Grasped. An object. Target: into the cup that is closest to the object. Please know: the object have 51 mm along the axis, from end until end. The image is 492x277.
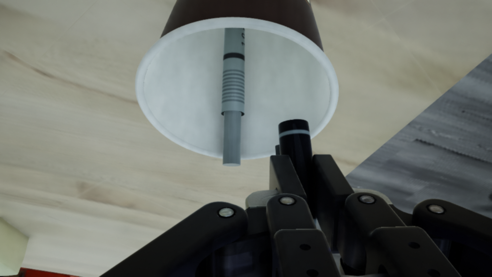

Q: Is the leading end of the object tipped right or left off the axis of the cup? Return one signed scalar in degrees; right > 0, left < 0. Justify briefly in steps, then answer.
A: Leading end at (293, 123)
20 mm back along its center line: (297, 170)
If it were straight, that would be at (294, 163)
The difference has a component of 4.1 px right
At about 2.52 px/mm, that's 4.1 / 2.52 = 1.6 mm
Its tail end leans asin(1.6 / 20) = 5° that way, so its leading end points left
So: -5
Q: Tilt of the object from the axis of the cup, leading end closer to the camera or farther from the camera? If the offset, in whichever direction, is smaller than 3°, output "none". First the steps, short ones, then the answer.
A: If it were straight, the object would be seen about 51° from end-on
It's seen about 72° from end-on
Its tail end leans 72 - 51 = 21° farther from the camera, so its leading end points closer to the camera
So: closer
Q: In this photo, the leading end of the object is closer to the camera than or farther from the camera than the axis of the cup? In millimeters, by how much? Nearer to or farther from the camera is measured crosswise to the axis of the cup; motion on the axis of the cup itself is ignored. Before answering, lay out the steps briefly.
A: Leading end at (293, 123), cup at (237, 104)
Gap along the axis ≈ 11.6 mm
Pushed straight in, it lands at (292, 102)
Its miss has a component of 1.3 px closer to the camera
Scale that way ≈ 1.52 px/mm
Offset = 1.3 / 1.52 = 0.9 mm
So: 0.9 mm closer
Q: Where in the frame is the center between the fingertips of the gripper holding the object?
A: (299, 177)
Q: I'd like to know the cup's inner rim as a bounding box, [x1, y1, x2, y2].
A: [142, 28, 331, 156]
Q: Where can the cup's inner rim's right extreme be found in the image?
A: (332, 104)
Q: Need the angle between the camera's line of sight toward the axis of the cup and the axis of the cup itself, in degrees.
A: 49
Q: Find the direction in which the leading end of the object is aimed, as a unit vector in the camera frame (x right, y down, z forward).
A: [-0.06, -0.96, 0.28]
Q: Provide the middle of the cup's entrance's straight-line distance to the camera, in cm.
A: 18.8 cm
